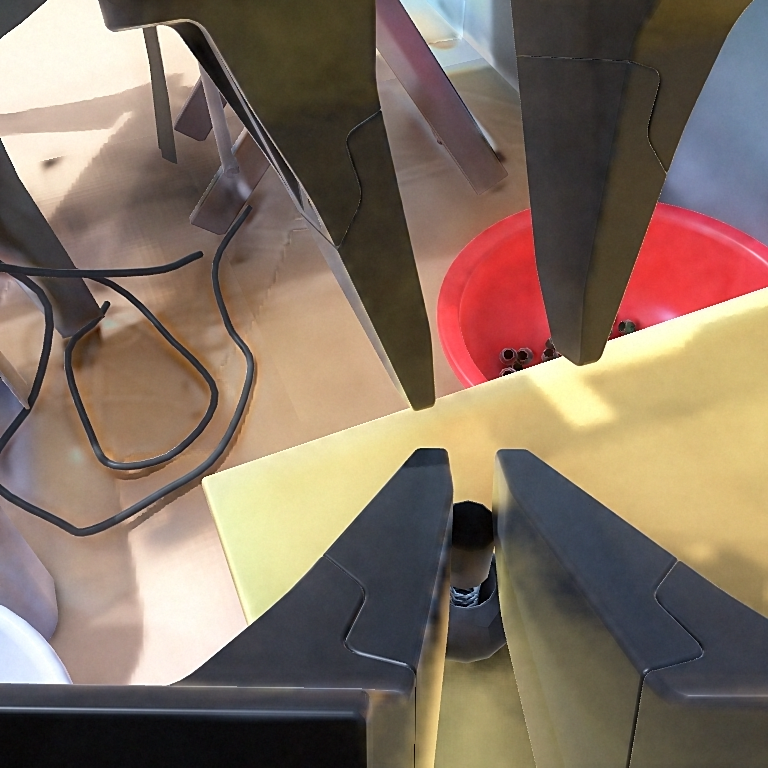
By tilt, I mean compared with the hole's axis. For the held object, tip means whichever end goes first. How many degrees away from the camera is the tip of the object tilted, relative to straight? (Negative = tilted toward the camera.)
4°
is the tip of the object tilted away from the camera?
yes
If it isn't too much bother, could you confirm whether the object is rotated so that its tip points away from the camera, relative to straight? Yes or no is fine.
Yes
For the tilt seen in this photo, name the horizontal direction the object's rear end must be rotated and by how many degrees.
Left, 2°
